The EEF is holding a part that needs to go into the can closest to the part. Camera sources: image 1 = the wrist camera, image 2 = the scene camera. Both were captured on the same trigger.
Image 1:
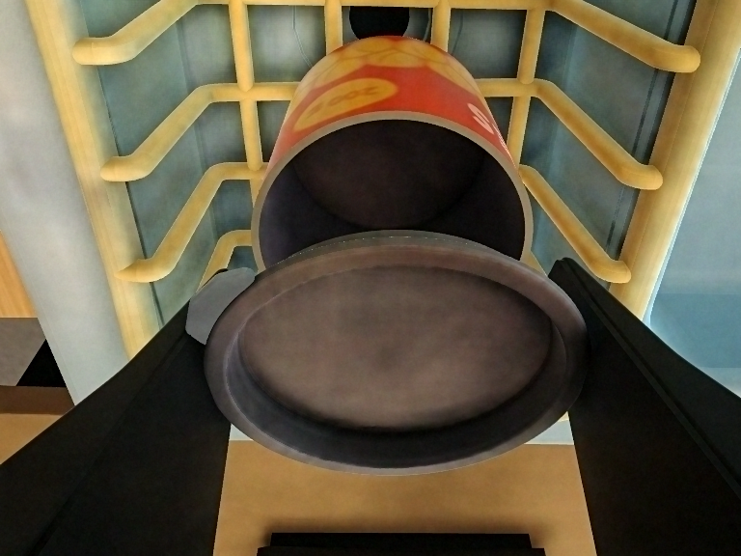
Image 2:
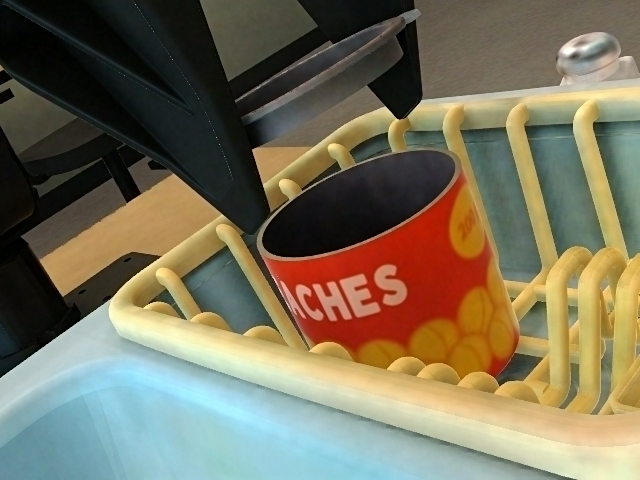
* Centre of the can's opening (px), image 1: (391, 244)
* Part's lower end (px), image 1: (394, 348)
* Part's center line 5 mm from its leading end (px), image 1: (395, 370)
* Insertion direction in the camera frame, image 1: [0.00, -0.59, 0.81]
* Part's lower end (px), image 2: (308, 104)
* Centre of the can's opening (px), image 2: (357, 201)
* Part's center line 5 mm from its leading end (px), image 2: (299, 88)
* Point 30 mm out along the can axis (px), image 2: (315, 106)
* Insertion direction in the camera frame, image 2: [0.39, 0.84, 0.38]
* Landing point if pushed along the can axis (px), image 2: (350, 200)
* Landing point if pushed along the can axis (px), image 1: (389, 255)
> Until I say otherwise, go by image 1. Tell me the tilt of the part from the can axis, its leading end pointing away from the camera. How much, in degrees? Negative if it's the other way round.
-8
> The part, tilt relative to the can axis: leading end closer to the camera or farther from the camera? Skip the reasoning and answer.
Closer
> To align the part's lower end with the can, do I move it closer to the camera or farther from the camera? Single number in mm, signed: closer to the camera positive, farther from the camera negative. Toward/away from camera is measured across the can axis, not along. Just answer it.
2.9
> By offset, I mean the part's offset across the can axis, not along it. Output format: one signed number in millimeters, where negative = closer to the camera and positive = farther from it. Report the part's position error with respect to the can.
2.9
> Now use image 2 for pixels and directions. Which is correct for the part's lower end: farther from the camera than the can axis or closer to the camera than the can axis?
Farther
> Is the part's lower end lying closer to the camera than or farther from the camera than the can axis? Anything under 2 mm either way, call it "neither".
Farther
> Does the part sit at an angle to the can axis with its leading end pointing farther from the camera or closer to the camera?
Closer
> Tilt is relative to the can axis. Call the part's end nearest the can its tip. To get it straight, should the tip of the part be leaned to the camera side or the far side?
Lean it 7° to the far side.
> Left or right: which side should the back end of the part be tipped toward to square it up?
Right
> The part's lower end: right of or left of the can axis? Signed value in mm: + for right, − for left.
-1.6
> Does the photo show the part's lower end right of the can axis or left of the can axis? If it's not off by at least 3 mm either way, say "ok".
ok
